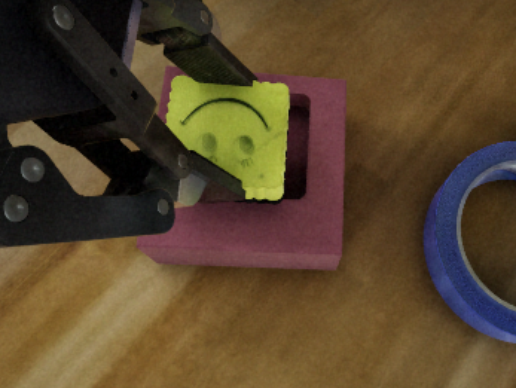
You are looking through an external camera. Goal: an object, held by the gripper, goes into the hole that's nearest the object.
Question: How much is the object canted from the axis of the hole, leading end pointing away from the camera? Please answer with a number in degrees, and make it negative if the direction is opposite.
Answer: 0.5
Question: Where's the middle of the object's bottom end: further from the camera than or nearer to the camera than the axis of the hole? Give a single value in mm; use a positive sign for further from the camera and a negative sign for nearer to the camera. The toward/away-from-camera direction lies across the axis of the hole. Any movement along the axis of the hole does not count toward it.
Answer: -4.8
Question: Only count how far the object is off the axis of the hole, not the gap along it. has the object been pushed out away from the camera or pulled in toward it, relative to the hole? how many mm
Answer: pulled in toward the camera, 4.8 mm
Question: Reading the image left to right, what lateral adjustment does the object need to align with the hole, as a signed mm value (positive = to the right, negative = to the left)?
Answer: +8.9 mm
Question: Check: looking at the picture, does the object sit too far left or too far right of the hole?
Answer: Too far left
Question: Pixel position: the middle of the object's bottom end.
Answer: [231, 150]
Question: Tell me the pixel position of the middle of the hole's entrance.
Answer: [249, 141]
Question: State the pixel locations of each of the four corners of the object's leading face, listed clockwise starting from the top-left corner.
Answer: [182, 98], [290, 105], [283, 205], [167, 200]
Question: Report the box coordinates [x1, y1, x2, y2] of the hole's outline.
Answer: [181, 85, 311, 200]
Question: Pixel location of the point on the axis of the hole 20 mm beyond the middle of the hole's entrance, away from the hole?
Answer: [245, 122]
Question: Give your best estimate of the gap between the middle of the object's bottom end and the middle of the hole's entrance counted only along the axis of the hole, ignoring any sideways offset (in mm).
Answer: 4.5 mm
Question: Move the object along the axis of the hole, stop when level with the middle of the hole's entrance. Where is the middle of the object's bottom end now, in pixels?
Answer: [232, 154]
